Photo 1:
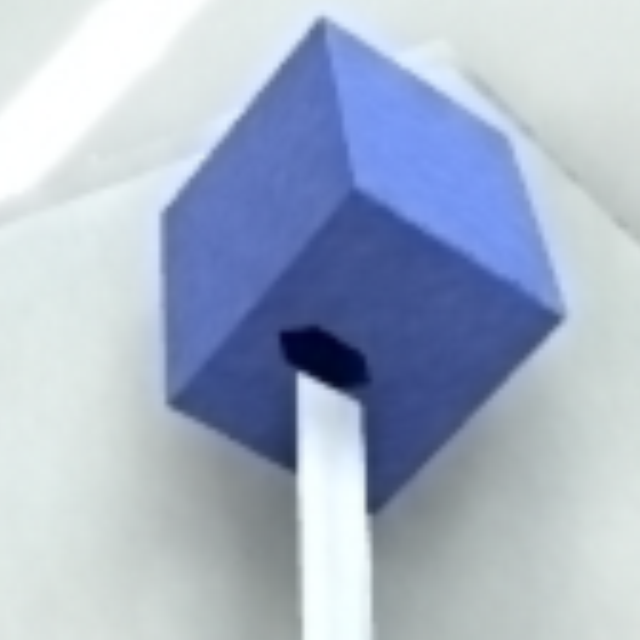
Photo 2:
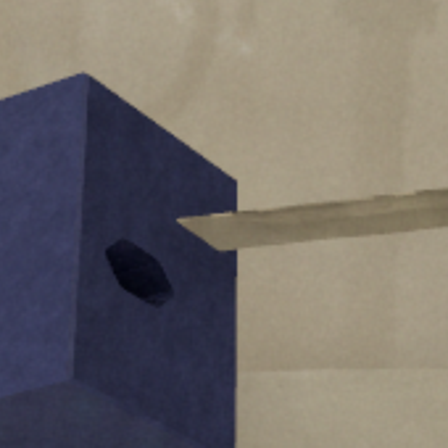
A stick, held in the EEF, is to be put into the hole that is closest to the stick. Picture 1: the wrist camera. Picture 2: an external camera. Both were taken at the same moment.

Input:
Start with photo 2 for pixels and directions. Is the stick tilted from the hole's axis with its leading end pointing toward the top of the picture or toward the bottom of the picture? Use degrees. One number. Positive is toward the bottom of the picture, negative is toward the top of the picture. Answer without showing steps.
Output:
-8.1
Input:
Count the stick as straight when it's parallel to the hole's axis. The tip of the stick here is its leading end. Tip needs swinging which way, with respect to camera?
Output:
Toward the camera.
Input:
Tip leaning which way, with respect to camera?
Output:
Away from the camera.
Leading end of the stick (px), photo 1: (328, 388)
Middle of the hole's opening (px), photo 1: (325, 358)
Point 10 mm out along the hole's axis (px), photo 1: (333, 413)
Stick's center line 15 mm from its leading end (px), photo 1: (333, 493)
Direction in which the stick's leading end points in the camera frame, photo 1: [0.01, -0.72, 0.70]
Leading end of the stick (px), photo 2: (198, 235)
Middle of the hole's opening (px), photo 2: (140, 273)
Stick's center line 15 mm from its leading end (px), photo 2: (324, 221)
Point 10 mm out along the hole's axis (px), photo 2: (219, 251)
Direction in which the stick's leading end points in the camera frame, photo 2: [-0.88, 0.15, 0.45]
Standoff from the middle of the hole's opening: 8.4 mm
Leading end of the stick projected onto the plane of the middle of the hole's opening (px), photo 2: (131, 254)
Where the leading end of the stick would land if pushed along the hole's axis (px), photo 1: (322, 341)
